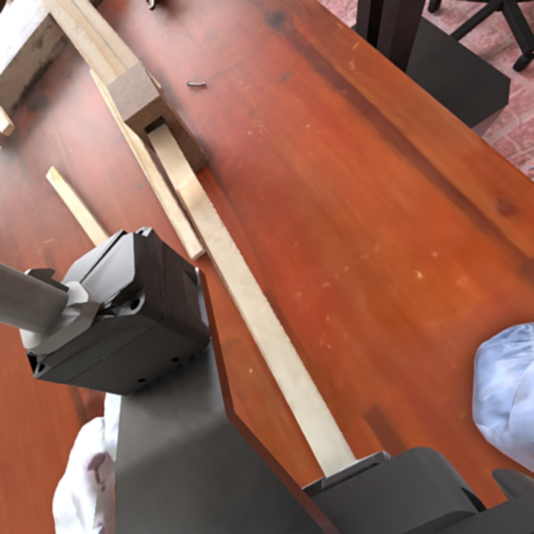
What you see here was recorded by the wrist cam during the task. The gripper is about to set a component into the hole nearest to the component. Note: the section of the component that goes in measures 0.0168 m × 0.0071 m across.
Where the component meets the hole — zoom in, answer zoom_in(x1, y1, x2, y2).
zoom_in(110, 80, 210, 180)
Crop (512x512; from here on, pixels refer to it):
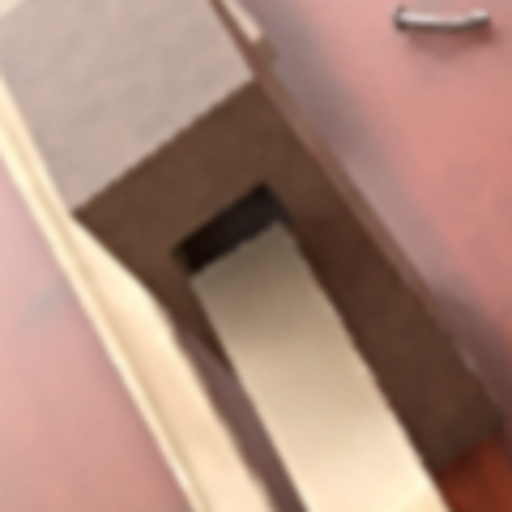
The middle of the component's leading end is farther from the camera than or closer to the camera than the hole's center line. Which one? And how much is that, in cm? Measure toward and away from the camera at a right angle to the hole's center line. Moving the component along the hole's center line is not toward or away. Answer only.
0.4 cm farther
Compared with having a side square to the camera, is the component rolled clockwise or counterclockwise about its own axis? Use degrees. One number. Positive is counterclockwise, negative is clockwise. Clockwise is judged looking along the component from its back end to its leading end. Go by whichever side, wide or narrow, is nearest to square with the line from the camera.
7
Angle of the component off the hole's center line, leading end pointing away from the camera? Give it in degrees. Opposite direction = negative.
-1
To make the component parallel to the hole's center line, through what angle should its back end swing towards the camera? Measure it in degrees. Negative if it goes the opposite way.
1
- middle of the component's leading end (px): (244, 263)
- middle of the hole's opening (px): (233, 238)
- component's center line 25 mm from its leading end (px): (306, 376)
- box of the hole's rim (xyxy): [172, 183, 292, 289]
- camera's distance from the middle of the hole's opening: 23.4 cm
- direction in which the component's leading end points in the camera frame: [-0.49, -0.82, 0.30]
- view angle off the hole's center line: 37°
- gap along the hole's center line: 0.1 cm
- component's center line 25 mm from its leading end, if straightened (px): (305, 374)
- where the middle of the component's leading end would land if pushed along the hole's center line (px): (242, 259)
